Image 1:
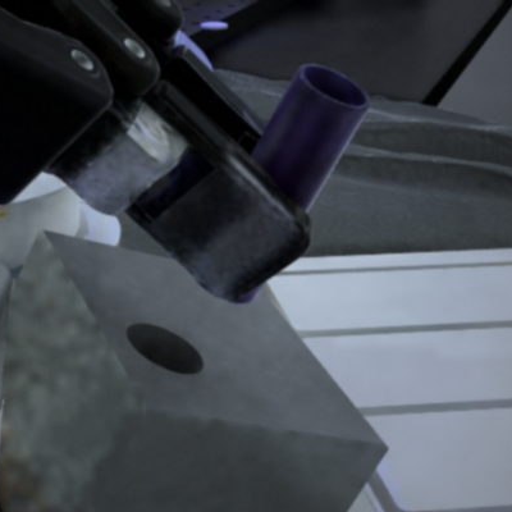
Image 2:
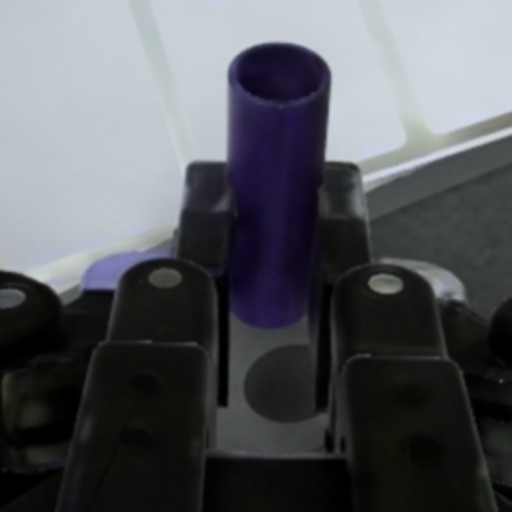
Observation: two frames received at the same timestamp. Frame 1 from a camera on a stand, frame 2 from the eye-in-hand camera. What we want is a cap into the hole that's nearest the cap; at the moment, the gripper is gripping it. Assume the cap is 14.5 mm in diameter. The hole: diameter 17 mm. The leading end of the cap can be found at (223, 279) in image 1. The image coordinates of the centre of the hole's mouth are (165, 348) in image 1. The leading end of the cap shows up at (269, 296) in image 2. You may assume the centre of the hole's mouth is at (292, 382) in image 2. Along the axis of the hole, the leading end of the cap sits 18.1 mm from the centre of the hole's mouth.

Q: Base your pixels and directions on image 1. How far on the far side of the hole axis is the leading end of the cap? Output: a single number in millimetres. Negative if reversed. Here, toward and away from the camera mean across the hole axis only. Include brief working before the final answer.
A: Image 1: leading end at (223, 279), hole at (165, 348)
Image 2: leading end at (269, 296), hole at (292, 382)
Let g be the gap along the axis, d the offset away from image 1's camera, and s the offset to the right in image 1
s ≈ 3.8 mm
In image 1 it looks 17.2 mm out along the axis: 0.91 g + 0.42 d = 17.2
In image 2 it looks -0.8 mm across the axis (right is positive): -0.96 d + 0.28 s = -0.8
Solving: g = 18.0 mm, d = 1.9 mm
Answer: 1.9

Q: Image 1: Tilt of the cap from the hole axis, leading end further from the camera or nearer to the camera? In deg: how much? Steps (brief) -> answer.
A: If it were straight, the cap would be seen about 69° from end-on
It's seen about 59° from end-on
Its tail end leans 69 - 59 = 10° nearer to the camera, so its leading end points further from the camera
Answer: 10° further
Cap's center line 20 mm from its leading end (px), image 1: (269, 199)
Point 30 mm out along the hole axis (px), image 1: (232, 222)
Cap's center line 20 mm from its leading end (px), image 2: (273, 208)
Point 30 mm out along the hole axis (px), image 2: (267, 264)
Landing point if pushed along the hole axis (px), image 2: (283, 365)
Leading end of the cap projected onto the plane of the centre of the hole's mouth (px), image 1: (183, 353)

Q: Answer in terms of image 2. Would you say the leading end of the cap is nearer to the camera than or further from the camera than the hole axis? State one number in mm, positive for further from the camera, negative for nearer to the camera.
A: 4.1

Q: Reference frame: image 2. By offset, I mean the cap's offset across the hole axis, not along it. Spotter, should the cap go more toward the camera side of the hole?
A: Yes

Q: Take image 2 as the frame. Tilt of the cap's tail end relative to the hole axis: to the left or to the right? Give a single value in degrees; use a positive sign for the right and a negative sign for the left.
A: 10

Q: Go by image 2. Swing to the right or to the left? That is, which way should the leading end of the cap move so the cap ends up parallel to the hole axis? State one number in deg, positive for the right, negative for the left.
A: 10
